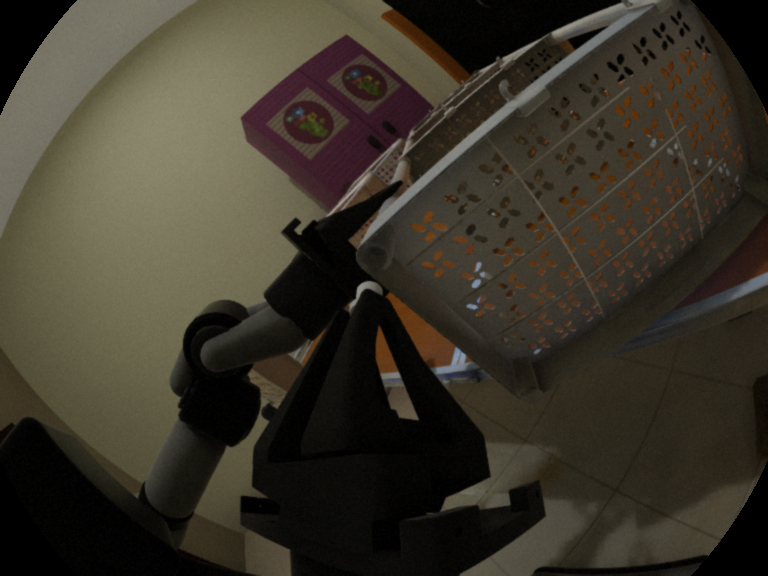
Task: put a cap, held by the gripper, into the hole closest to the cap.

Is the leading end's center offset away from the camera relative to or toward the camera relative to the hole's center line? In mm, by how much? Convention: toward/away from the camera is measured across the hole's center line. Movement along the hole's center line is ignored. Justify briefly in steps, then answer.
Leading end at (369, 289), hole at (374, 257)
Gap along the axis ≈ 16.4 mm
Pushed straight in, it lands at (374, 272)
Its miss has a component of 13.8 px away from the camera
Scale that way ≈ 1.54 px/mm
Offset = 13.8 / 1.54 = 9.0 mm
Final answer: 9.0 mm away
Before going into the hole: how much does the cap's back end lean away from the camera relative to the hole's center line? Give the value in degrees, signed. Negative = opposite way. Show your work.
If it were straight, the cap would be seen about 37° from end-on
It's seen about 48° from end-on
Its back end leans 48 - 37 = 11° away from the camera, so its leading end points toward the camera
Final answer: 11
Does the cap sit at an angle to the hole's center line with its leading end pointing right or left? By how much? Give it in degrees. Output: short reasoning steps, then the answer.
Leading end at (369, 289)
10 mm back along its center line: (369, 304)
If it were straight, that would be at (366, 301)
The difference has a component of 3.6 px right
At about 2.06 px/mm, that's 3.6 / 2.06 = 1.7 mm
Its back end leans asin(1.7 / 10) = 10° that way, so its leading end points left
Final answer: 10° left
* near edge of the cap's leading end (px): (372, 280)
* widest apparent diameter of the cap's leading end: 25 px
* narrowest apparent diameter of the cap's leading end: 17 px
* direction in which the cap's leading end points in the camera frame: [-0.01, -0.74, 0.67]
